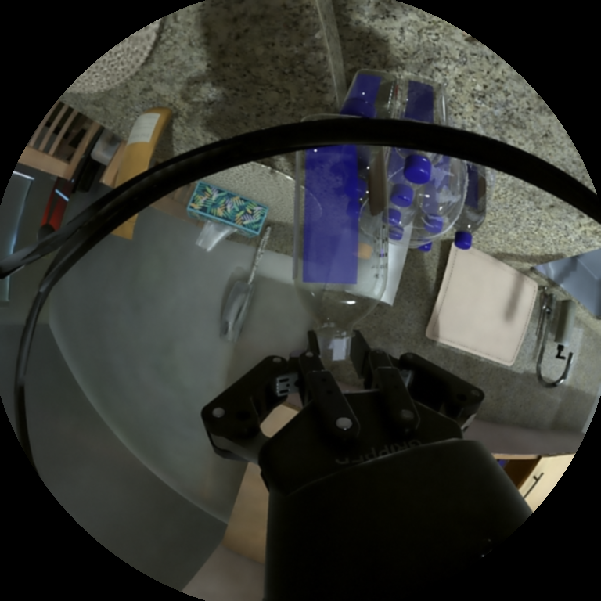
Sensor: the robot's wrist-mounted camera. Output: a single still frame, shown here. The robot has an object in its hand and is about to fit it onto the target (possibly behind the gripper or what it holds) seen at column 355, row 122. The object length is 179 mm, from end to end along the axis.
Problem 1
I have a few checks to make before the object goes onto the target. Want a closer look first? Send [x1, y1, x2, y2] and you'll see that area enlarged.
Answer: [240, 90, 420, 270]
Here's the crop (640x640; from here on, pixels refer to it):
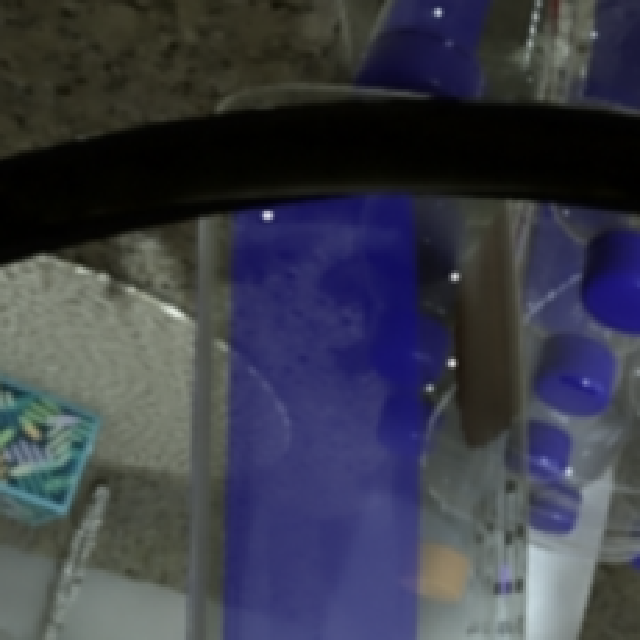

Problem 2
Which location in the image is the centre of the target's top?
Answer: (408, 115)

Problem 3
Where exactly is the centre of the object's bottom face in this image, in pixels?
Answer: (346, 152)

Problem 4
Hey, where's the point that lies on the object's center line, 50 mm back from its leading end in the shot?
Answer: (351, 339)

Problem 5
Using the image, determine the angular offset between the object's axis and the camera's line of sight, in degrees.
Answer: 54.4 degrees

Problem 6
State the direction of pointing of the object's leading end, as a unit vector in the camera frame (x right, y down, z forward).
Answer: [0.03, -0.99, -0.15]

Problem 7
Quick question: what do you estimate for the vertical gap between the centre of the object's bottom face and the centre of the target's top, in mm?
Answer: 19.6 mm

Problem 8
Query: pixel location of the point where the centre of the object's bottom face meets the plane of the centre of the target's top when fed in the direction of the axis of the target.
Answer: (365, 101)

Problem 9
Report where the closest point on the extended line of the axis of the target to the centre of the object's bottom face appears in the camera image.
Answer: (391, 166)

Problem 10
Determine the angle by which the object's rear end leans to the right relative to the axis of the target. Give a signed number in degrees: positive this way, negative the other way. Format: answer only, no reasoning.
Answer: 16.7

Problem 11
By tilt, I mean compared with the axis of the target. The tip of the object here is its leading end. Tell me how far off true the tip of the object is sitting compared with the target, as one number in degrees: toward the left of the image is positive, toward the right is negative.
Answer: 16.7°

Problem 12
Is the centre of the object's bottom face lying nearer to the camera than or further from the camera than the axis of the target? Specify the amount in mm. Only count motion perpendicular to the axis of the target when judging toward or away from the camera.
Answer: further, 0.5 mm

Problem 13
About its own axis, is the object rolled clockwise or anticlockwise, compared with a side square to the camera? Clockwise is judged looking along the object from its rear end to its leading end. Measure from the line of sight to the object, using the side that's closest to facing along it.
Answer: clockwise

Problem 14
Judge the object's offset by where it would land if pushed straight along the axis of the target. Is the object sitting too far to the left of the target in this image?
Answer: Yes

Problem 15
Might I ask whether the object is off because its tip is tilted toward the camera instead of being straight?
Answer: Yes

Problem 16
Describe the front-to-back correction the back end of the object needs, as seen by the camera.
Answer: Leaning toward the camera

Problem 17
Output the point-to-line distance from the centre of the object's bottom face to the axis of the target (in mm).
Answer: 10.6 mm
